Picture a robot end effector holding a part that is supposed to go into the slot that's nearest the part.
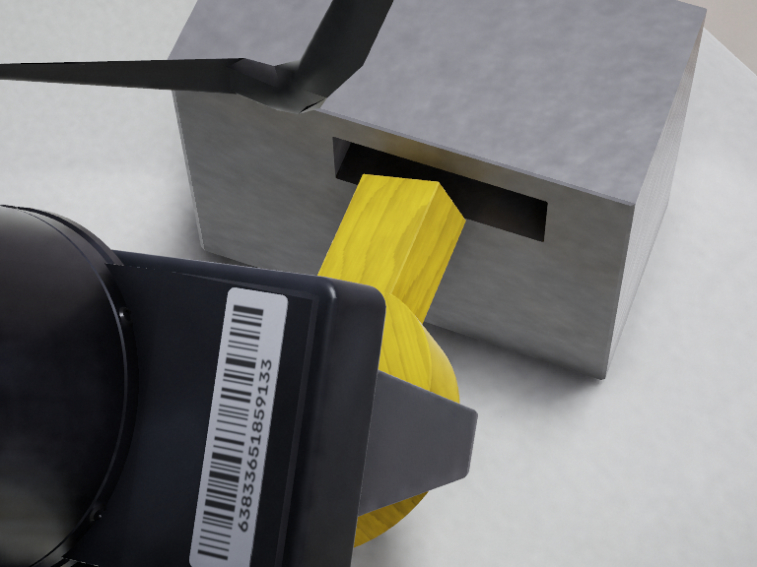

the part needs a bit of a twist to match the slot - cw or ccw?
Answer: cw
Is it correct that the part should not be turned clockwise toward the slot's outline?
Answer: No
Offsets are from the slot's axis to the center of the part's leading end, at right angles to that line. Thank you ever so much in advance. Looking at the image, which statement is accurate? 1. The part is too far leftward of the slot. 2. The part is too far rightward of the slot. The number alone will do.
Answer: 1
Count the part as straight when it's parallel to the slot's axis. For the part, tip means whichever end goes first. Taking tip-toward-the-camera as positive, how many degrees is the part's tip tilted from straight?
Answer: 4 degrees
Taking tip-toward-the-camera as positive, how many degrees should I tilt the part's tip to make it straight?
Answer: -4 degrees
